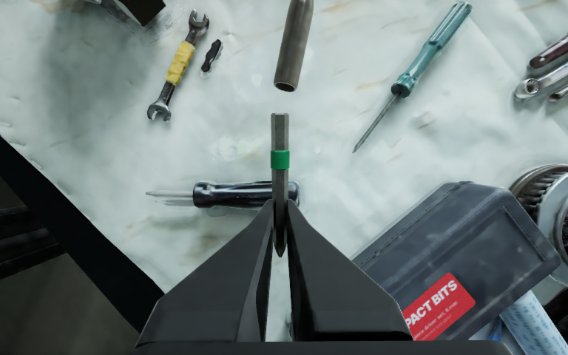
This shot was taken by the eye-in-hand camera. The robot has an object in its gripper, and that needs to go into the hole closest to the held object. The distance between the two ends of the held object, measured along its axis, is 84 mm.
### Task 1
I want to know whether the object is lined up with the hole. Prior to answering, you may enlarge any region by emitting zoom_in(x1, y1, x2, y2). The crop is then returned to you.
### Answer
zoom_in(200, 60, 320, 180)
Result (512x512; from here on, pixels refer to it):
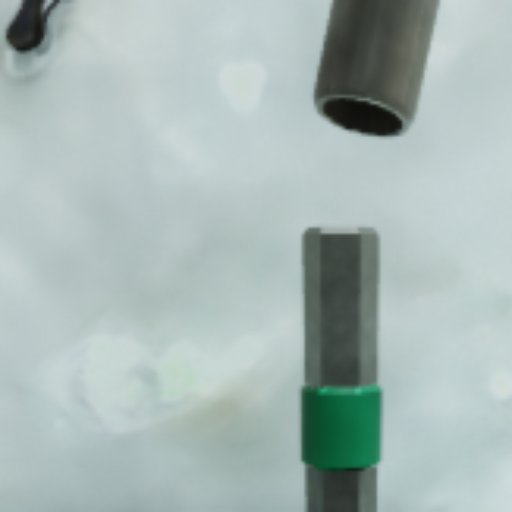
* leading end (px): [340, 227]
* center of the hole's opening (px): [362, 117]
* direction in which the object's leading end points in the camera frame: [0.00, -0.97, -0.25]
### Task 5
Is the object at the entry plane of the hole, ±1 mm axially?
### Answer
no
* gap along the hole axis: 13 mm
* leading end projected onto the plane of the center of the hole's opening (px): [363, 117]
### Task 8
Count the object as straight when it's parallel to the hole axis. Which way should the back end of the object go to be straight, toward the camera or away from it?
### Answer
Toward the camera, by 10°.
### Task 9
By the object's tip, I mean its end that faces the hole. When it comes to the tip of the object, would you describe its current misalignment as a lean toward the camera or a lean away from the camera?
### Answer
Toward
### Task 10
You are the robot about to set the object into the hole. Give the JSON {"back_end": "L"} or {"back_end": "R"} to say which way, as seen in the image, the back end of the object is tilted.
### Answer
{"back_end": "R"}
